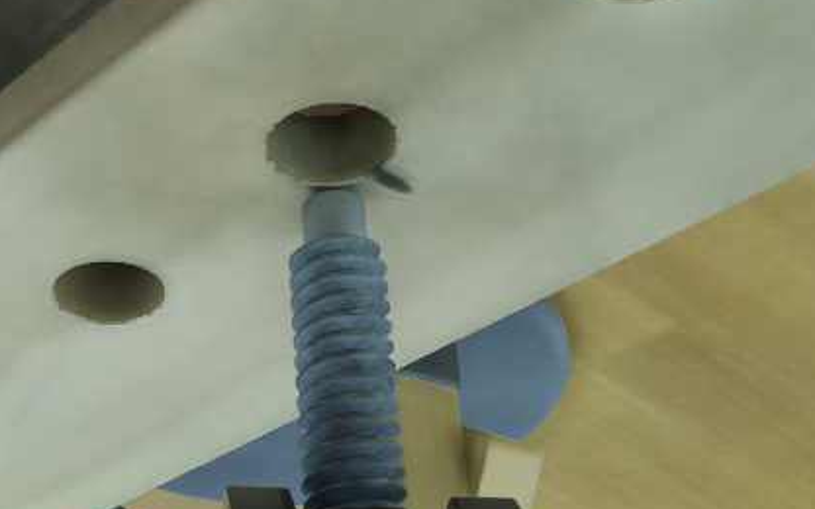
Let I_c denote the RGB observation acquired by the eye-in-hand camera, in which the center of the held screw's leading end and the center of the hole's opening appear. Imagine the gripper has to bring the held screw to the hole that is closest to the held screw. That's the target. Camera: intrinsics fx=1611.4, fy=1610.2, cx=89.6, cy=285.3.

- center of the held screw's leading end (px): (332, 202)
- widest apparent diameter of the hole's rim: 131 px
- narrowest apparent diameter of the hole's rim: 79 px
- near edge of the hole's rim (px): (328, 104)
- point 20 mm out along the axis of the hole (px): (341, 296)
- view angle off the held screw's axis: 61 degrees
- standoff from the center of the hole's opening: 1.2 mm
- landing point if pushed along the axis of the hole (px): (331, 194)
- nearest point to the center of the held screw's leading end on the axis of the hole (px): (332, 154)
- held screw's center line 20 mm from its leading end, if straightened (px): (342, 350)
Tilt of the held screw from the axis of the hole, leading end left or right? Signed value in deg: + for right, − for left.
0
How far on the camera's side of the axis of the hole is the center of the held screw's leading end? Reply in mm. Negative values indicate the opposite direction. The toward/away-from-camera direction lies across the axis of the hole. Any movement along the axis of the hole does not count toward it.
-9.2
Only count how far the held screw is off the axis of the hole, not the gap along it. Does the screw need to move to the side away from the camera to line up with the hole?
No
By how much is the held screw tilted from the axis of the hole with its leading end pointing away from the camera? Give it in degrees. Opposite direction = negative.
-7
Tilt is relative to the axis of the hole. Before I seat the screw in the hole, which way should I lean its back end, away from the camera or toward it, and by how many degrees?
Toward the camera, by 7 degrees.
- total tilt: 7 degrees
